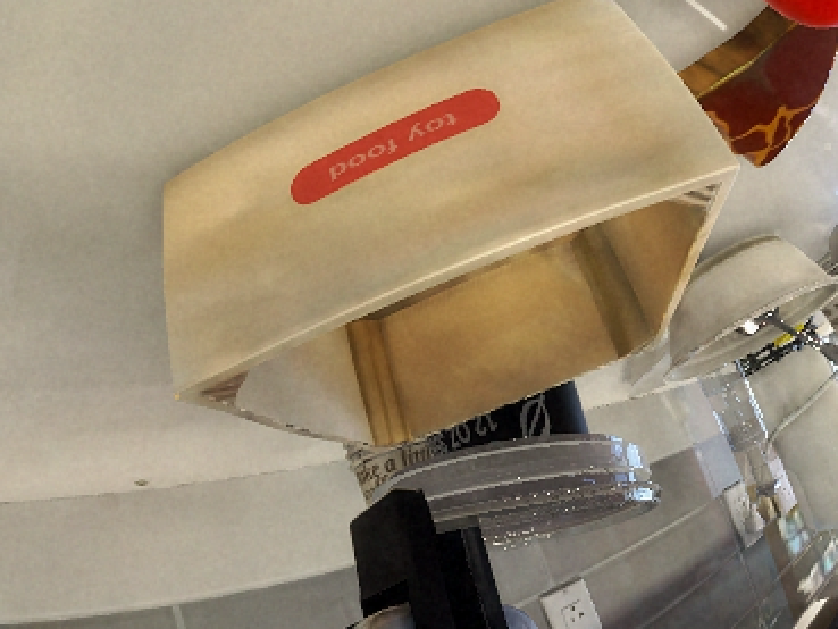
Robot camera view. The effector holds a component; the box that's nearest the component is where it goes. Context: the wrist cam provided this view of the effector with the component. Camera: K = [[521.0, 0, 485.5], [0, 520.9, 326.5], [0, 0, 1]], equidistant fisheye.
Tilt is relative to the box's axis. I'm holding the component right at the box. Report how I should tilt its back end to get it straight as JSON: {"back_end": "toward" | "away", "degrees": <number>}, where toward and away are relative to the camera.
{"back_end": "away", "degrees": 8}

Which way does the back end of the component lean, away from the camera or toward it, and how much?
Toward the camera, 8 degrees.

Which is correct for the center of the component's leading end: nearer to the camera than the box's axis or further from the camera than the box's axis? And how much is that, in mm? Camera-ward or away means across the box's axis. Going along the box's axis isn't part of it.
Can't tell exactly from this view: somewhere between 9 mm nearer and 2 mm further. I'd look again from closer, or from another side.

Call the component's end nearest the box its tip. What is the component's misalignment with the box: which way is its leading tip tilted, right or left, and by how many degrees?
Right, 10 degrees
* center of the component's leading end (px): [508, 473]
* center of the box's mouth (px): [493, 362]
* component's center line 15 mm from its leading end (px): [517, 526]
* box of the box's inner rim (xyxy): [194, 176, 718, 449]
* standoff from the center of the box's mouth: 34 mm
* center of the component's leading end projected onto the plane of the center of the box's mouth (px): [469, 364]
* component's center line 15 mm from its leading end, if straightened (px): [526, 524]
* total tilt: 13°
